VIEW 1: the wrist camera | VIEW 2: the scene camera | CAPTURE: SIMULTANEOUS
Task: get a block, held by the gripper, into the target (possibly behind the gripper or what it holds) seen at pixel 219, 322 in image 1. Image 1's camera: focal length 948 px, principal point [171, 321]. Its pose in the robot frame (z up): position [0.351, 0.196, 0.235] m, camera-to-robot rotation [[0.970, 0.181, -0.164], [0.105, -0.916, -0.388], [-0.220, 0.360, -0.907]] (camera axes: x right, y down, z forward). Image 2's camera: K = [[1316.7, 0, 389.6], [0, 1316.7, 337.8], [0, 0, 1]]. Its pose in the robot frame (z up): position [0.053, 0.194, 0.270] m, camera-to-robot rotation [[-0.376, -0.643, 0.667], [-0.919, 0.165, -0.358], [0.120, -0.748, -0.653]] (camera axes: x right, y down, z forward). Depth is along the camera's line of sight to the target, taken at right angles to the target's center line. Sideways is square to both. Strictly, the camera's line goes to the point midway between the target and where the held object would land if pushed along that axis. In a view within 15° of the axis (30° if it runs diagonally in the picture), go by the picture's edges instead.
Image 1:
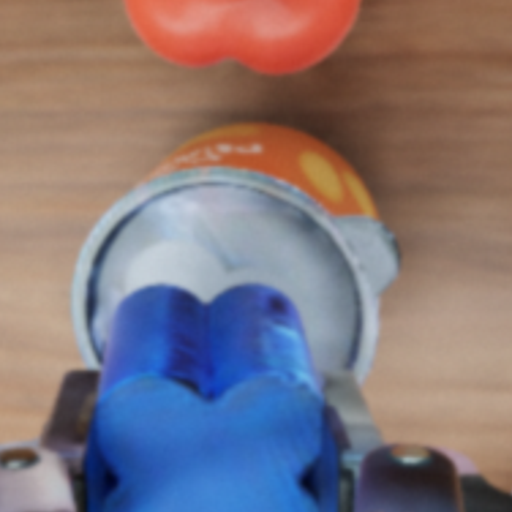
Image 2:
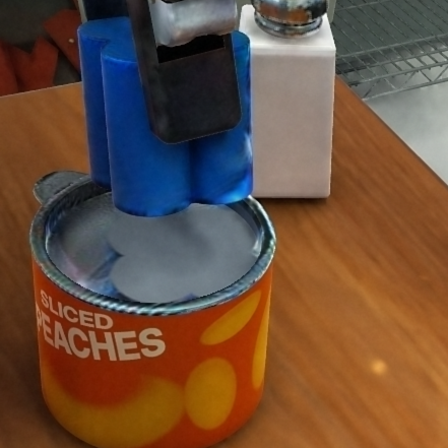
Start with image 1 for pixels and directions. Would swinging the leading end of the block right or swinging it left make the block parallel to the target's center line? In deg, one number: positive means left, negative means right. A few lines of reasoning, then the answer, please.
Leading end at [205, 371]
30 mm back along its center line: [208, 449]
If it were straight, that would be at [171, 445]
The difference has a component of 34.9 px right
At about 6.04 px/mm, that's 34.9 / 6.04 = 5.8 mm
Its tail end leans asin(5.8 / 30) = 11° that way, so its leading end points left
Answer: -11

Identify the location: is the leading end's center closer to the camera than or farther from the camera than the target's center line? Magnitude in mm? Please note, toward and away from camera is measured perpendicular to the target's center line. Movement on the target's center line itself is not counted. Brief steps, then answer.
Image 1: leading end at [205, 371], target at [219, 322]
Image 2: leading end at [171, 183], target at [154, 232]
Let g be the gap along the axis, d the offset away from image 1's camera, and s the offset to the right in image 1
s ≈ 1.8 mm
In image 1 it looks 9.9 mm out along the axis: 0.4 g + 0.92 d - 0.01 s = 9.9
In image 2 it looks 12.9 mm out along the axis: 0.8 g - 0.01 d + 0.6 s = 12.9
Solving: g = 14.8 mm, d = 4.3 mm
Answer: Farther, 4.3 mm
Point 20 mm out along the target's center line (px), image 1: [200, 360]
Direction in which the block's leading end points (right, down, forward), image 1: [0.02, -0.38, 0.92]
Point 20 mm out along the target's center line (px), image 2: [155, 170]
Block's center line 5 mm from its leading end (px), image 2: [170, 165]
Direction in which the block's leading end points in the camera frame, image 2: [-0.03, 0.86, 0.51]
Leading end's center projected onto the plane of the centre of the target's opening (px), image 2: [171, 228]
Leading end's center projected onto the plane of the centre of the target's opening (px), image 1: [218, 342]
